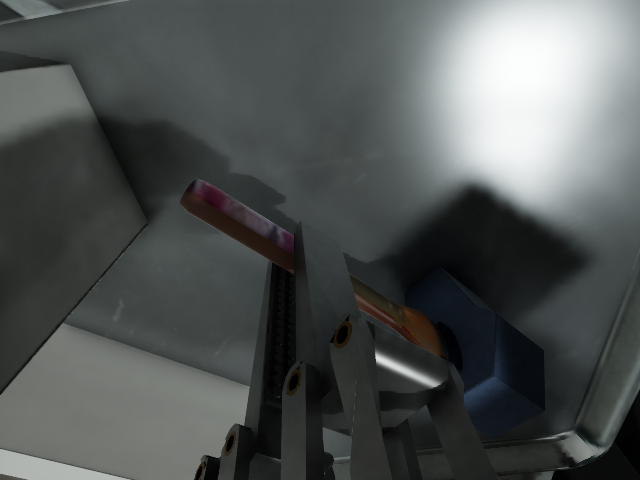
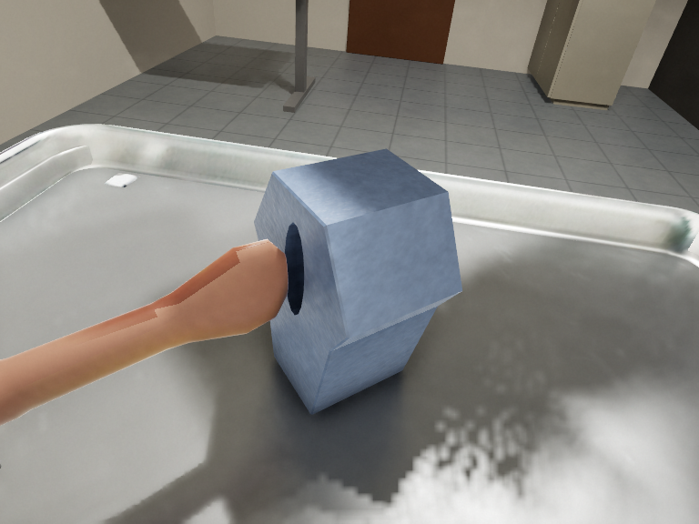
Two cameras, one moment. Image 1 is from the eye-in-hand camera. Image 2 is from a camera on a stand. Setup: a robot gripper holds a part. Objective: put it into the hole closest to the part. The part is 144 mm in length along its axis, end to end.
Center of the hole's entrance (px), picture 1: [447, 347]
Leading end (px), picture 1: [443, 345]
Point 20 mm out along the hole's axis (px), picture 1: [421, 329]
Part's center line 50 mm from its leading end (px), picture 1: [368, 300]
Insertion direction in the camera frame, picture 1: [0.77, 0.54, 0.35]
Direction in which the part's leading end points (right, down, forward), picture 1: [0.81, 0.51, 0.28]
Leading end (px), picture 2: [285, 275]
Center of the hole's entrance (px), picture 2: [294, 272]
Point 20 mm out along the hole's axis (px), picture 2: [230, 292]
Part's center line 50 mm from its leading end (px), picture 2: [109, 347]
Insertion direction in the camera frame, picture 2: [0.84, -0.27, 0.47]
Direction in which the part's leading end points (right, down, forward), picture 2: [0.80, -0.34, 0.49]
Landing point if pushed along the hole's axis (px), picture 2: [294, 272]
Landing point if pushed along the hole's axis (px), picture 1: [446, 347]

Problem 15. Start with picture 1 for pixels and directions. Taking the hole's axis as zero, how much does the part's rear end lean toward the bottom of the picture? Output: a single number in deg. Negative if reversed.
2

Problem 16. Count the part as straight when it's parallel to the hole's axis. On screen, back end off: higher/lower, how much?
Lower, 2°

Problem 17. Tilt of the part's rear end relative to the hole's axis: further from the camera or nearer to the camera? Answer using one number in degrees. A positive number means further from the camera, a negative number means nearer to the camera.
4

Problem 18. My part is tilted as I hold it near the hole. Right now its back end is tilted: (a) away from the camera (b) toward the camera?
a

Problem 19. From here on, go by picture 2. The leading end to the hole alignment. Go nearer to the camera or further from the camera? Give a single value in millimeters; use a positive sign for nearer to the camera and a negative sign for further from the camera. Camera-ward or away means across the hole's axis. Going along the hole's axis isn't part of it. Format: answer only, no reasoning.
-0.4
